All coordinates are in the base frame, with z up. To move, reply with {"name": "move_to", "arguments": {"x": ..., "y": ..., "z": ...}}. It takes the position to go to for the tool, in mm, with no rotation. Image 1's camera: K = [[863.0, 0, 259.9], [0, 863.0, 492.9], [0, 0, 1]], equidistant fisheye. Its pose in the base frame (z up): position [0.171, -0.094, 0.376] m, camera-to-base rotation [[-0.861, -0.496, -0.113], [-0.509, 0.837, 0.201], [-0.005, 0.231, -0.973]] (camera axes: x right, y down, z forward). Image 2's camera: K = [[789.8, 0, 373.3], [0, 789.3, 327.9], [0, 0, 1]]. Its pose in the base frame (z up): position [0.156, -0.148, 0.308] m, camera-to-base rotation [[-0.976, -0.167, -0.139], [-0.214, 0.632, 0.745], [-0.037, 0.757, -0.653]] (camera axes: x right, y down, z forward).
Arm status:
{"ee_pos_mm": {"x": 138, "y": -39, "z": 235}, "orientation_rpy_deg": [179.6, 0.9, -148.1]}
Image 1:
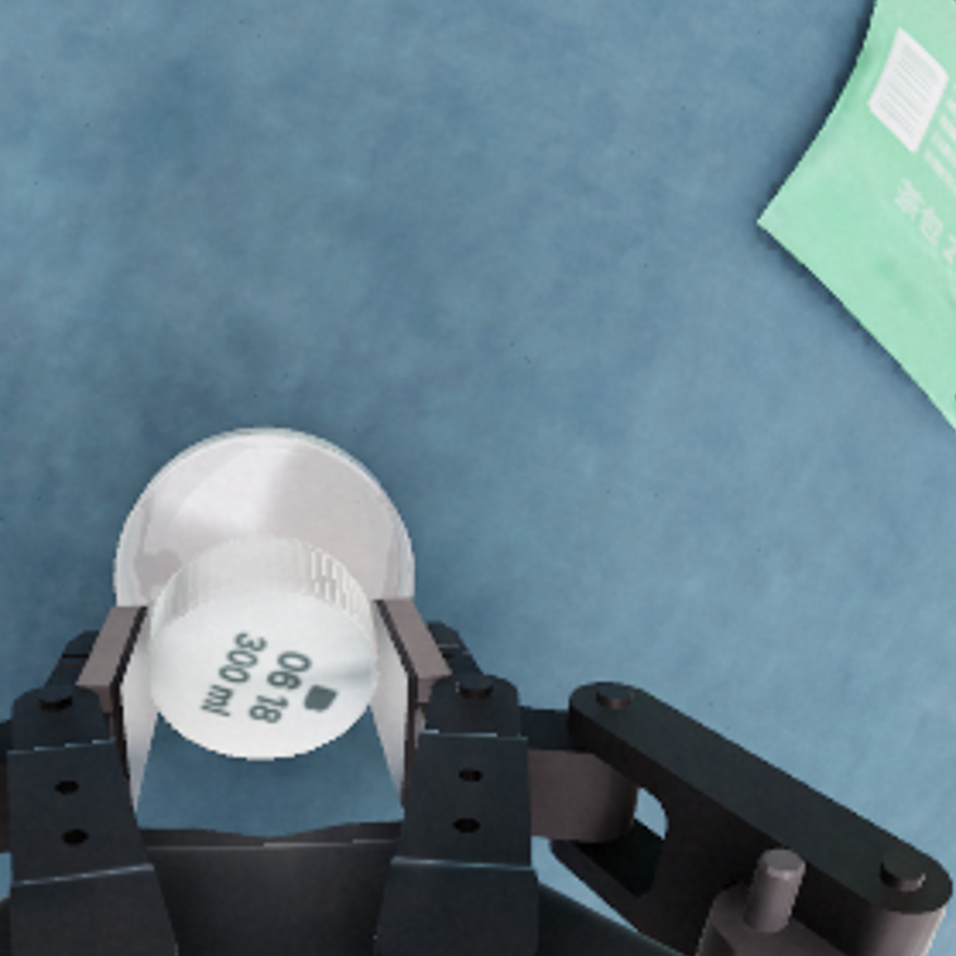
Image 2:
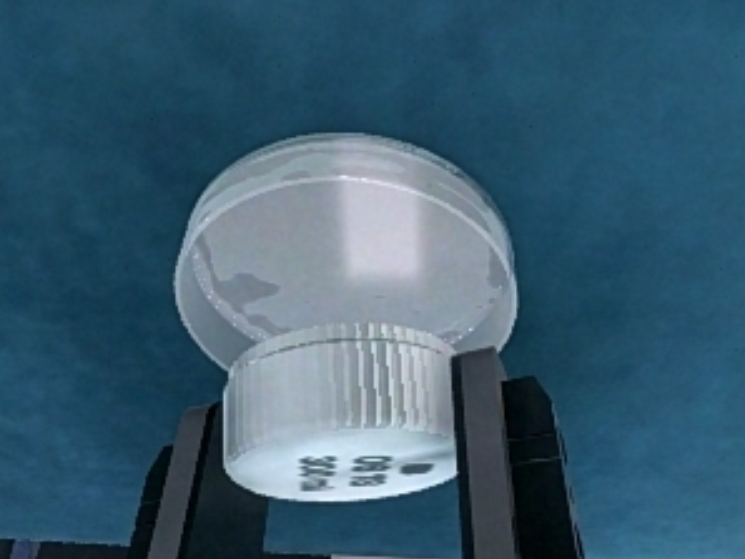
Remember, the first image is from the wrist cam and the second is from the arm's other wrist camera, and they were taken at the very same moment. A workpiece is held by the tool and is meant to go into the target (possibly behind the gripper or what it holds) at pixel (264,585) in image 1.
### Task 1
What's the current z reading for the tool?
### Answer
235 mm

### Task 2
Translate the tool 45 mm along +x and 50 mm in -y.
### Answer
{"name": "move_to", "arguments": {"x": 183, "y": -89, "z": 235}}

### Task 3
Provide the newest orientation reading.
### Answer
[179.6, 0.9, -148.1]
